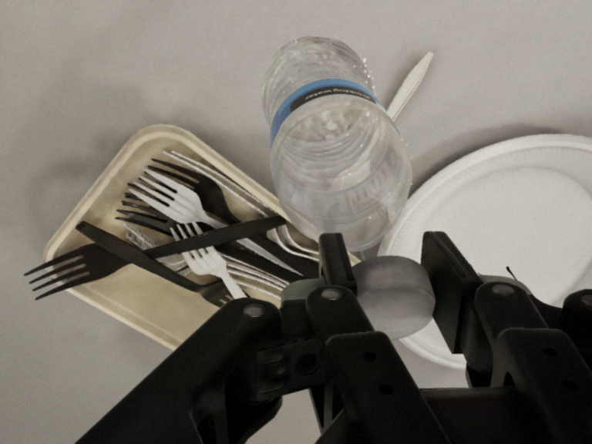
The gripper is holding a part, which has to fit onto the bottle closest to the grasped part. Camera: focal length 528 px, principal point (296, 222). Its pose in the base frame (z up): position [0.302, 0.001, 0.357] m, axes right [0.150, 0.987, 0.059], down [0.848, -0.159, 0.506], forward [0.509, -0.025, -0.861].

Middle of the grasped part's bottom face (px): (381, 284)
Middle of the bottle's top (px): (359, 236)
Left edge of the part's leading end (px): (336, 295)
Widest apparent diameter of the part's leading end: 94 px
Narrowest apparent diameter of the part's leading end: 57 px
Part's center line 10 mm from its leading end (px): (387, 310)
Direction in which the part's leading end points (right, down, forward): [-0.06, -0.70, 0.71]
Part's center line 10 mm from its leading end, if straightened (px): (388, 305)
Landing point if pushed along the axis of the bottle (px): (366, 238)
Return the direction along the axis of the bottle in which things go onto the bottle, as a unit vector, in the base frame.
[0.00, 0.00, -1.00]
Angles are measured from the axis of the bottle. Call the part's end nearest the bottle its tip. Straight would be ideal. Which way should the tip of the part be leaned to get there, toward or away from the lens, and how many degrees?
Away from the lens, 13°
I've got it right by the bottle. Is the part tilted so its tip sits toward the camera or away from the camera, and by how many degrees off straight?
Tip toward the camera, 13°
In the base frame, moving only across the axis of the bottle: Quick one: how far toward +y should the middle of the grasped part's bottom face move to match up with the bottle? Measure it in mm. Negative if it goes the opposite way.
-2.3
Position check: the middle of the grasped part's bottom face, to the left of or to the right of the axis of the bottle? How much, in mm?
Right, 2.0 mm
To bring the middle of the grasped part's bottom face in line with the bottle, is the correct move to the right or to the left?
Left
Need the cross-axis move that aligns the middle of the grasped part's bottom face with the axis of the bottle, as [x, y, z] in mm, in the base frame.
[-1.3, -2.3, 0.0]
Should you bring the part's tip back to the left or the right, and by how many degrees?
The left, 4°
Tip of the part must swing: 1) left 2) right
1
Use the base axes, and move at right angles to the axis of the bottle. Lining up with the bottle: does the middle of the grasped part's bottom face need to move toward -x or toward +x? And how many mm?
-x, 1.3 mm
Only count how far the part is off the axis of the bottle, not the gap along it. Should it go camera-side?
Yes.
